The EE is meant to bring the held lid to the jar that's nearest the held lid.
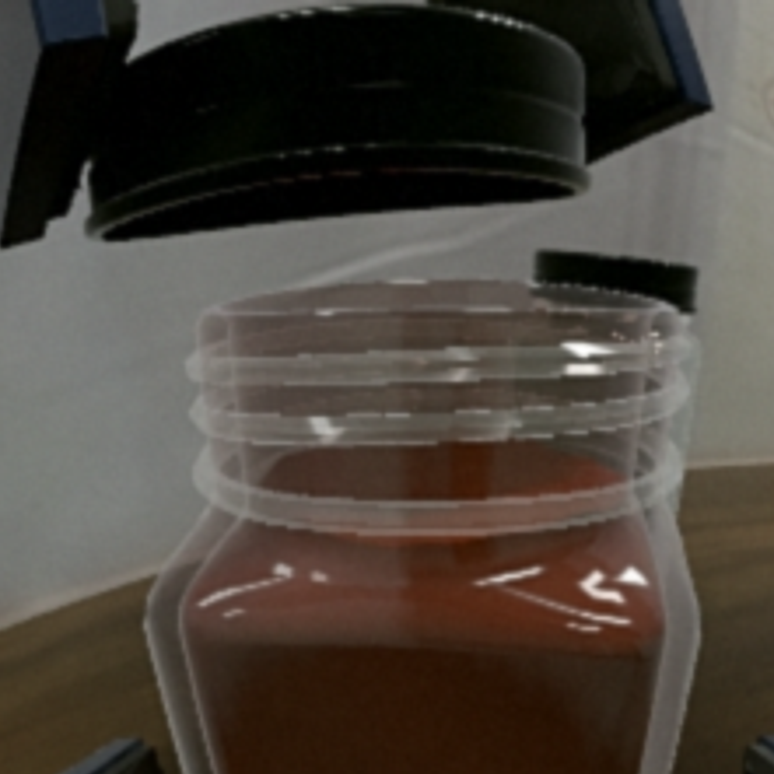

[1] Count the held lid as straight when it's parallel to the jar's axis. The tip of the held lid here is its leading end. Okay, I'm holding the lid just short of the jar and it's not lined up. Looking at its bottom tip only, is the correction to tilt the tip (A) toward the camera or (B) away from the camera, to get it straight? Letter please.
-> B
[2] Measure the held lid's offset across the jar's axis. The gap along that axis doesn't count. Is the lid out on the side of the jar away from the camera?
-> Yes
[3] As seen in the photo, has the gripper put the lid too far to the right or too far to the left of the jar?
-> It has put it too far to the left.
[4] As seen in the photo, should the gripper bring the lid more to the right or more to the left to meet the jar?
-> It should bring it more to the right.
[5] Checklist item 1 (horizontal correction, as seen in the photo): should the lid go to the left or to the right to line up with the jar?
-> Right
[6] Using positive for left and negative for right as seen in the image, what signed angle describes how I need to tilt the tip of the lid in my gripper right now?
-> 2°
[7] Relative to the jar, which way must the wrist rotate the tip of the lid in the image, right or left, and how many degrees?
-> Left, 2 degrees
